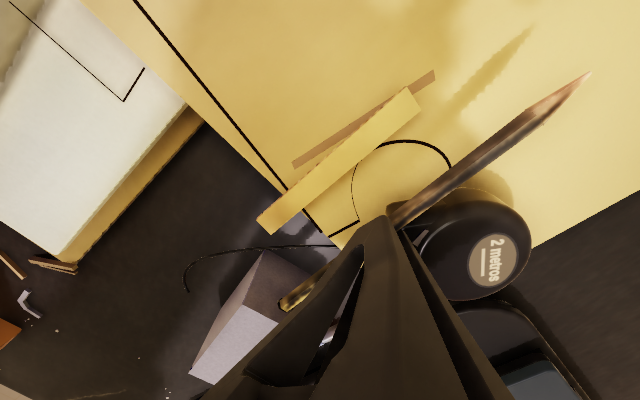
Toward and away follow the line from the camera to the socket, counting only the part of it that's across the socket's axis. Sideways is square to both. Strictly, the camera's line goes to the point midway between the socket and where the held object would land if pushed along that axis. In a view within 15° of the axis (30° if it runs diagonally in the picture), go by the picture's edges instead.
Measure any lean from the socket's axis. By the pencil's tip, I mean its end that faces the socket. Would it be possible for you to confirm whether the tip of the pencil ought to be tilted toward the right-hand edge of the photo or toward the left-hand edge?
It ought to be tilted toward the right-hand edge.
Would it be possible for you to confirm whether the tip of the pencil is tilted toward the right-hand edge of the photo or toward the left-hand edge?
It is tilted toward the left-hand edge.
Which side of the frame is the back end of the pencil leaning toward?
Right
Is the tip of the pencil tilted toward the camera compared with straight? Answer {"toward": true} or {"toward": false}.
{"toward": false}
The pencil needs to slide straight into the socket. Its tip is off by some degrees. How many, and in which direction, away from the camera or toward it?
3 degrees, away from the camera.
